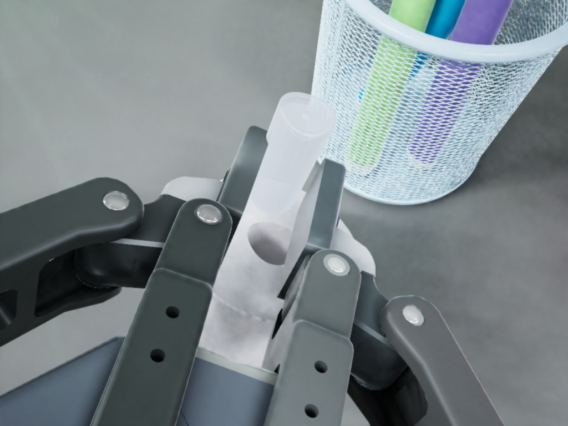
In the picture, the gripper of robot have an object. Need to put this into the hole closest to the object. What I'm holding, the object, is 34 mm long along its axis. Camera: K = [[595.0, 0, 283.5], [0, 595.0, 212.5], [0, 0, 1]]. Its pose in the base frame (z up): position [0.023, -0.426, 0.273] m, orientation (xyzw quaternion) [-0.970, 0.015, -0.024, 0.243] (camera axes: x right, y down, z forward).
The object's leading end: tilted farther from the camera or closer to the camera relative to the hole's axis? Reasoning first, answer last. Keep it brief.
If it were straight, the object would be seen about 50° from end-on
It's seen about 41° from end-on
Its tail end leans 50 - 41 = 9° closer to the camera, so its leading end points farther from the camera
=> farther

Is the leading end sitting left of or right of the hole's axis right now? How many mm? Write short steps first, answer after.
Leading end at [271, 193], hole at [274, 242]
Gap along the axis ≈ 16.2 mm
Pushed straight in, it lands at [256, 229]
Its miss has a component of 21.6 px left
Scale that way ≈ 3.19 px/mm
Offset = 21.6 / 3.19 = 6.8 mm
=> 6.8 mm left

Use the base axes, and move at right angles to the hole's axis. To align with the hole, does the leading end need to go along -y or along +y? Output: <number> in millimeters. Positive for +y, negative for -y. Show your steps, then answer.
Move right ≈ 6.8 mm, along [0.90, -0.39, -0.17]
Move farther from the camera ≈ -1.9 mm, along [0.31, 0.88, -0.36]
y: 6.8 × -0.39 + -1.9 × 0.88 = -4.3 mm
=> -4.3

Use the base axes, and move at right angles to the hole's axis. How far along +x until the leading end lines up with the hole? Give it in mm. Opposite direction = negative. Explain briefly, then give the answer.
Move right ≈ 6.8 mm, along [0.90, -0.39, -0.17]
Move farther from the camera ≈ -1.9 mm, along [0.31, 0.88, -0.36]
x: 6.8 × 0.9 + -1.9 × 0.31 = 5.5 mm
=> 5.5

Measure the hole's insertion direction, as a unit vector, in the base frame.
[-0.29, -0.27, -0.92]

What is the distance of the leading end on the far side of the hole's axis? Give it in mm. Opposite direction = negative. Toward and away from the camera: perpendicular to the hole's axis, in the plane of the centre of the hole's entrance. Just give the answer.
1.9

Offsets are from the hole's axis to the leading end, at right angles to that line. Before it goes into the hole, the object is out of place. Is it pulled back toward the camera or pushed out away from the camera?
Pushed out

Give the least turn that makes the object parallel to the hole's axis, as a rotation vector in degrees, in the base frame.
[-8, 2, 2]

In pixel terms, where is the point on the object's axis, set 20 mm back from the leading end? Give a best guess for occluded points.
[291, 149]

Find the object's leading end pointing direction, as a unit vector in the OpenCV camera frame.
[-0.29, 0.57, 0.77]

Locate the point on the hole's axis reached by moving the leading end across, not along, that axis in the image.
[290, 206]
